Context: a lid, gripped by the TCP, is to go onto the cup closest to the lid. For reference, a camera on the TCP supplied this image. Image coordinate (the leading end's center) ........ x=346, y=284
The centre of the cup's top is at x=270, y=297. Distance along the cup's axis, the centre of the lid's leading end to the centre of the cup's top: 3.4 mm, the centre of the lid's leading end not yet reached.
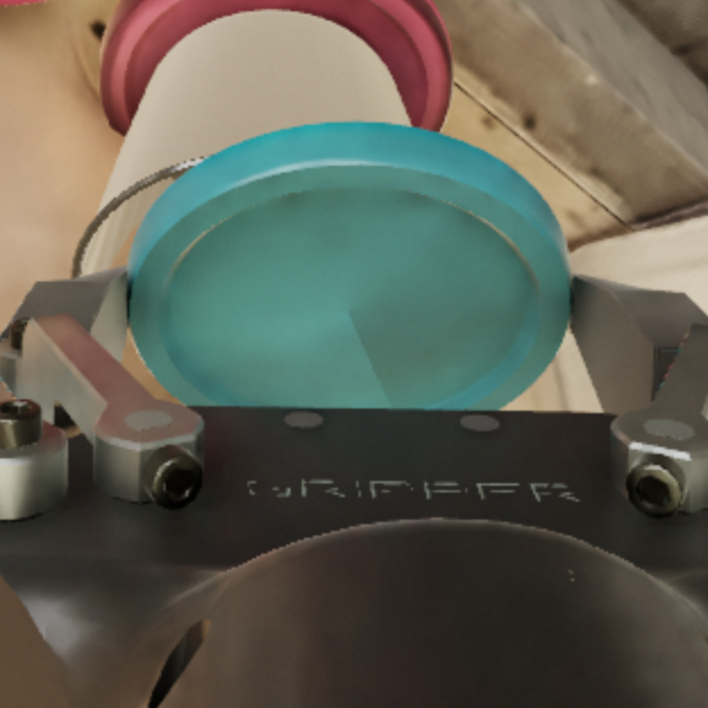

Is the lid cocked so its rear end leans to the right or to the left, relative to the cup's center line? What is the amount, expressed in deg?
0.1° left
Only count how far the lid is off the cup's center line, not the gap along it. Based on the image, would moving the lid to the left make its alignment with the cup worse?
No
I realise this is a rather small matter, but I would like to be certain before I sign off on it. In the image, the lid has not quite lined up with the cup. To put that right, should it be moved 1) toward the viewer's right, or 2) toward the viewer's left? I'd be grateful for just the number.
2
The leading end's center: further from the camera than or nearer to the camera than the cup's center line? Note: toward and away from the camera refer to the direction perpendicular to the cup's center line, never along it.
Nearer
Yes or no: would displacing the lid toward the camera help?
No
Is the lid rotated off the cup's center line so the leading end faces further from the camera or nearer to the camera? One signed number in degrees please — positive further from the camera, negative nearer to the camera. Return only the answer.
0.6
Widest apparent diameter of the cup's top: 401 px
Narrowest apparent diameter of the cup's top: 261 px
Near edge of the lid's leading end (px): x=347, y=120
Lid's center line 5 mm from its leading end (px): x=347, y=305
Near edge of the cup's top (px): x=262, y=152
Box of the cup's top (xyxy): [71, 153, 470, 415]
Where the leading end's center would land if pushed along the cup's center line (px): x=346, y=269
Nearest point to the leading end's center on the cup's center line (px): x=269, y=311
